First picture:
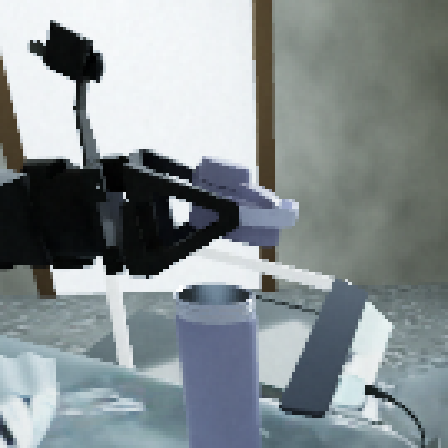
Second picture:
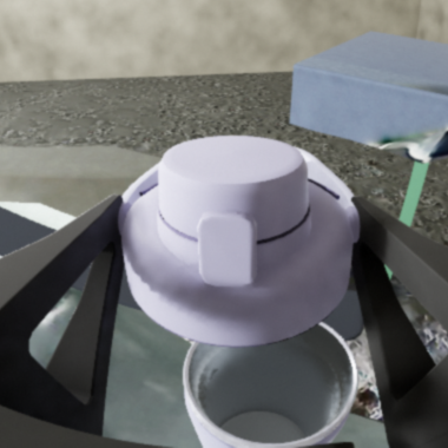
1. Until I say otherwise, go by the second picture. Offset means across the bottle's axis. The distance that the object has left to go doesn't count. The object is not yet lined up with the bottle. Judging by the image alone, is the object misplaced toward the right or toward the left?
Toward the left
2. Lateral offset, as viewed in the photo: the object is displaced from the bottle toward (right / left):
Left
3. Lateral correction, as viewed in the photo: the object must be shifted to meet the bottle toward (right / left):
Right
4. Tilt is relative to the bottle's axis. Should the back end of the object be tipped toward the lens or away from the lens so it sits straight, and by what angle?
Toward the lens, 10°
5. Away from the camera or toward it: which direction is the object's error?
Away from the camera.
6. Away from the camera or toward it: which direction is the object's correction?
Toward the camera.
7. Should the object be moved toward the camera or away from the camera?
toward the camera
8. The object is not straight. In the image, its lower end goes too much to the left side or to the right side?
right
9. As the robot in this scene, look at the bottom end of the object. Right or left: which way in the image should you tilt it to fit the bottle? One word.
left
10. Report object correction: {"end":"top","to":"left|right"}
{"end":"top","to":"right"}
